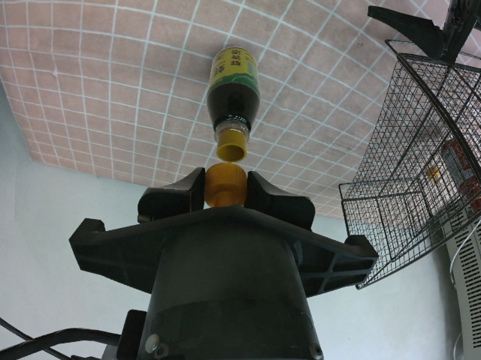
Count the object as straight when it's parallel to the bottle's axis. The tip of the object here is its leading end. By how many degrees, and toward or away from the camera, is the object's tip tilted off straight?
13 degrees, away from the camera.
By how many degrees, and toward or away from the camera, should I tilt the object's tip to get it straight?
13 degrees, toward the camera.
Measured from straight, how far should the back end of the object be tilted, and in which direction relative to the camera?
13°, away from the camera
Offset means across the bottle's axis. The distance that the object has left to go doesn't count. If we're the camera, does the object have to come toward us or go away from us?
away from us
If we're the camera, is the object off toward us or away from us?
toward us
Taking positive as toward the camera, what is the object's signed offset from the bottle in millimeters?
+8 mm
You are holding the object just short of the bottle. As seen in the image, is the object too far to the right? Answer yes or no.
No
